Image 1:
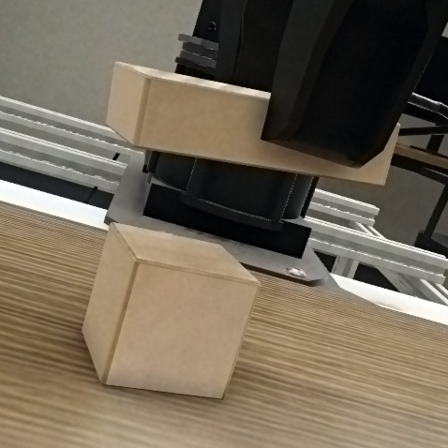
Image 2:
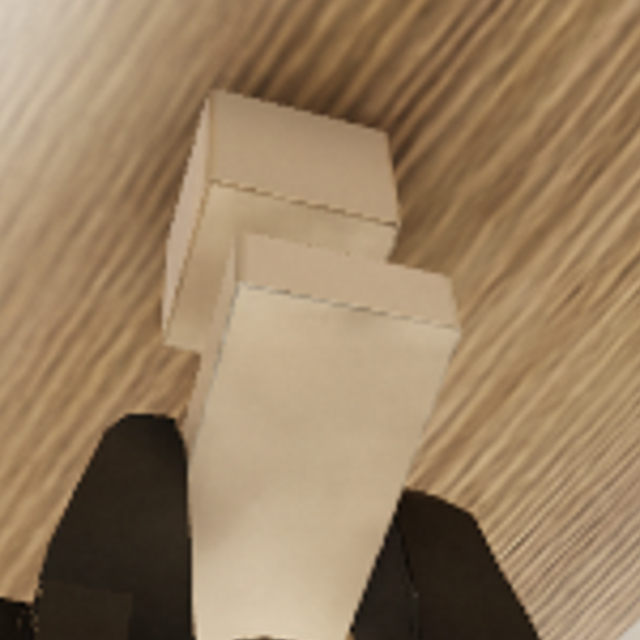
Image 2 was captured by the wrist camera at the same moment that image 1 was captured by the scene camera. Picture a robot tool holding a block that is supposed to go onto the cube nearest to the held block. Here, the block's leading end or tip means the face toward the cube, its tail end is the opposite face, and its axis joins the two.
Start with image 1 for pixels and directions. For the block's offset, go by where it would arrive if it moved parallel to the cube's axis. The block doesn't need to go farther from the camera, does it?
No, it doesn't.
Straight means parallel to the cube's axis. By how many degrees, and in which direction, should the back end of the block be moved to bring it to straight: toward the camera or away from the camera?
2°, away from the camera
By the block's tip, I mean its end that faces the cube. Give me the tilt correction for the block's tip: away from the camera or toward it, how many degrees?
Toward the camera, 2°
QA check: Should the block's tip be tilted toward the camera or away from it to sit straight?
The tip should be tilted 2° toward the camera.
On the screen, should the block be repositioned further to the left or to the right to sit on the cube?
It should be repositioned further to the left.
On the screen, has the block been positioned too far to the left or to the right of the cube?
It has been positioned too far to the right.
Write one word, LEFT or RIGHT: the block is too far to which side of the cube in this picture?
RIGHT
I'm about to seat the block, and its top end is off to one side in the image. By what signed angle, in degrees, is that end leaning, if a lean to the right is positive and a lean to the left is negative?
-5°
